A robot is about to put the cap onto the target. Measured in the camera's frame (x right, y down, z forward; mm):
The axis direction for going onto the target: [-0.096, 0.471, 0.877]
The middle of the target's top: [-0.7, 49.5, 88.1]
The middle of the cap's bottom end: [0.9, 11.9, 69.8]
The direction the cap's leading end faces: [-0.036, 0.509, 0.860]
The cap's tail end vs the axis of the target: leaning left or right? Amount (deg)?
left, 3°

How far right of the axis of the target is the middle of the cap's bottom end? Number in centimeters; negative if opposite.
-0.17

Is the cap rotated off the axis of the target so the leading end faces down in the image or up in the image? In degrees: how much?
down, 2°

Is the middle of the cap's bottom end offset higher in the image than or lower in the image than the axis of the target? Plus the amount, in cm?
higher, 2.44 cm
